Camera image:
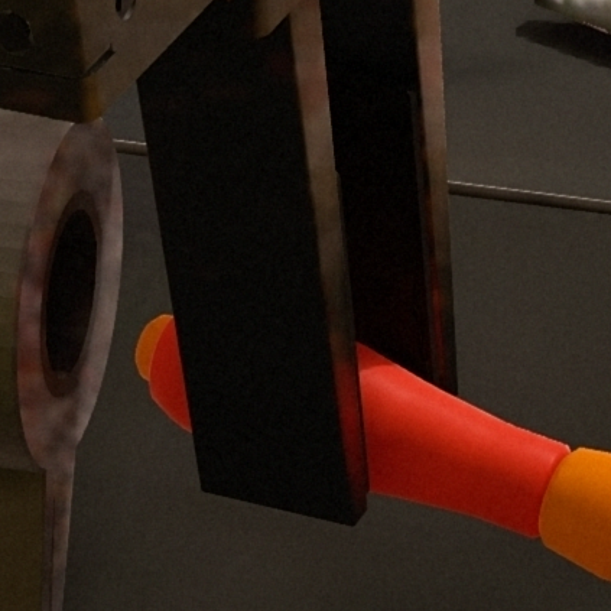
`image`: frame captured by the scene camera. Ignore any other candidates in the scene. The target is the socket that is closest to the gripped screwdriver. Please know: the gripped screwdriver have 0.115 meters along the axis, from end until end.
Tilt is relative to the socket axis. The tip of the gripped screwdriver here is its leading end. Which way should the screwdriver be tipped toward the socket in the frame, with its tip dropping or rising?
dropping

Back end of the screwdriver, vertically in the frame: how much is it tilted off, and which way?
12°, down

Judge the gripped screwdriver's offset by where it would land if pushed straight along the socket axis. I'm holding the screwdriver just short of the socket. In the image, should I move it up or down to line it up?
up

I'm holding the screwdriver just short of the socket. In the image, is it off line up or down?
down

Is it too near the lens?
Yes

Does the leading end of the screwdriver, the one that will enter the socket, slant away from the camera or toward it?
away

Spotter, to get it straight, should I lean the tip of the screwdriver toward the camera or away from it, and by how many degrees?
Toward the camera, 6°
